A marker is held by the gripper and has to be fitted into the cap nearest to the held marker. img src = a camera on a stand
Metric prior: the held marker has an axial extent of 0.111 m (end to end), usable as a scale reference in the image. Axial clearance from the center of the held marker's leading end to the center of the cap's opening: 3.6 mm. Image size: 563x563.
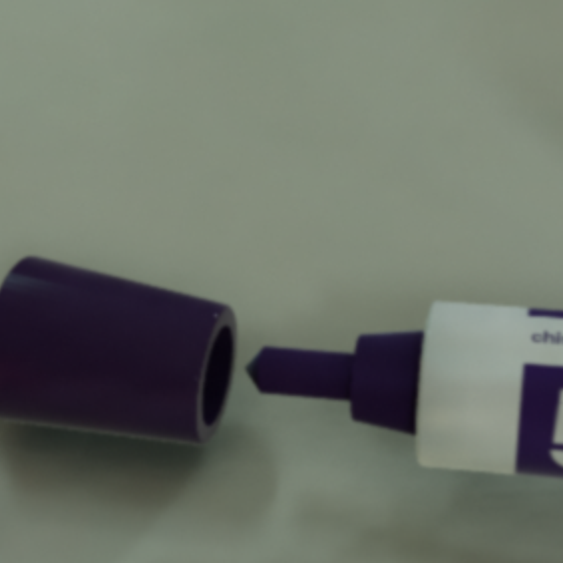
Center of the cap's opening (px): (217, 375)
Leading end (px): (244, 368)
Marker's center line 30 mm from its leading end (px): (534, 392)
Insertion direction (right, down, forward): [-0.96, -0.18, 0.23]
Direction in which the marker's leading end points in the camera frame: [-0.97, -0.08, 0.22]
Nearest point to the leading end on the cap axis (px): (249, 381)
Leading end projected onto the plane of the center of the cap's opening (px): (212, 362)
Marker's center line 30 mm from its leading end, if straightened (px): (530, 421)
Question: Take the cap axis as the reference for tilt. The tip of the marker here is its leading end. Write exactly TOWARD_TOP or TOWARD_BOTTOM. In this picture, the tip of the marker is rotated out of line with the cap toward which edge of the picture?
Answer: TOWARD_BOTTOM
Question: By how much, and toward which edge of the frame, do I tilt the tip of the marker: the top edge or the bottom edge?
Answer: 5.7° toward the top edge
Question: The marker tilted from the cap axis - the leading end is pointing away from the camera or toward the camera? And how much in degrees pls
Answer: Toward, 0.3°
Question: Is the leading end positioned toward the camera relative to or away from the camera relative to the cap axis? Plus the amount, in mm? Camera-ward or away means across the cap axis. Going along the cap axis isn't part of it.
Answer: Toward, 3.6 mm
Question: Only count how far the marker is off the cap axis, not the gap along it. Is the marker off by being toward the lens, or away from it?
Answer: Toward the lens, 3.6 mm.
